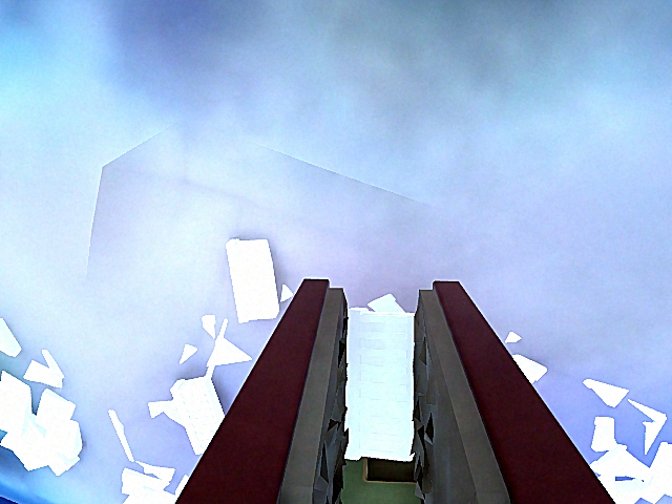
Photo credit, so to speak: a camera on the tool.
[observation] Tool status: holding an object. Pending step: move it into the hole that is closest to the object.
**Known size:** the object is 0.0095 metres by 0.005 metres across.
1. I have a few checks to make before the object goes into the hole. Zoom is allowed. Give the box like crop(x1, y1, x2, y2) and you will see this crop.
crop(210, 184, 530, 504)
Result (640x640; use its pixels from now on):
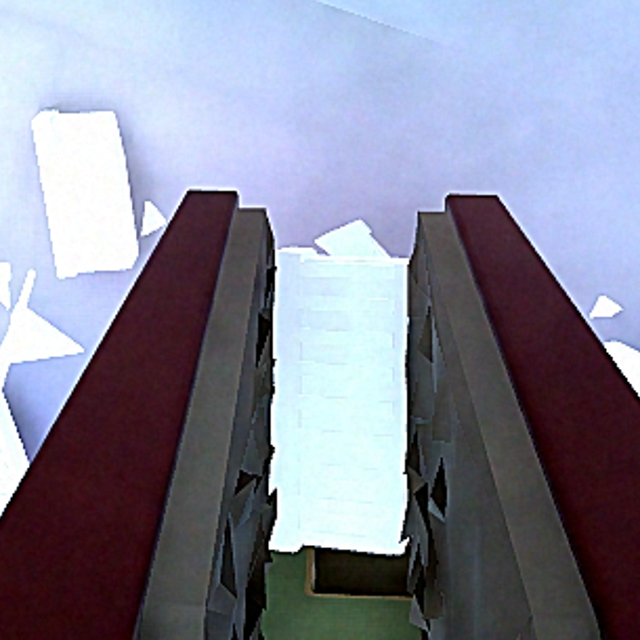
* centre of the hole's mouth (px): [378, 569]
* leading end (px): [339, 546]
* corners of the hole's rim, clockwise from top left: [313, 542], [441, 546], [448, 598], [311, 593]
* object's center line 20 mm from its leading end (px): [342, 257]
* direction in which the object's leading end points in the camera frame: [-0.02, 1.00, -0.05]
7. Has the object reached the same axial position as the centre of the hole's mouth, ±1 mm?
no
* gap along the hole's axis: 8.6 mm
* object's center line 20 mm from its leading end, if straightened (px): [335, 281]
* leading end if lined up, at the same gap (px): [378, 475]
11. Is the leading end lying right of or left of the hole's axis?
left
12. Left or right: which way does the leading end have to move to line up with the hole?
right
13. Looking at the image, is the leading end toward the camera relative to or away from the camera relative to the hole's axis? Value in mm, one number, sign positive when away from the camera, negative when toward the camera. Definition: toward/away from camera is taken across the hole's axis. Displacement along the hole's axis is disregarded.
-8.5
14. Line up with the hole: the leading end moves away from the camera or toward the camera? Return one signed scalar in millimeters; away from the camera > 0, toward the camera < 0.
8.5
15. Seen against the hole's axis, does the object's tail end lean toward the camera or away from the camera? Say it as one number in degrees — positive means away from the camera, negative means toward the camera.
19
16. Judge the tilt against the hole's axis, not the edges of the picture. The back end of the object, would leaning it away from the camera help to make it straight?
No
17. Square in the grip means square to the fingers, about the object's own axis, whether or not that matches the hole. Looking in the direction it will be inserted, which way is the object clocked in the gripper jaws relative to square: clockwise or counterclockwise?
Clockwise
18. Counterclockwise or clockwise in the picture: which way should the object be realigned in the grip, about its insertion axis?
counterclockwise
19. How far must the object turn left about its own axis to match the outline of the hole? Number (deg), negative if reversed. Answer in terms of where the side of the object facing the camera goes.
-11
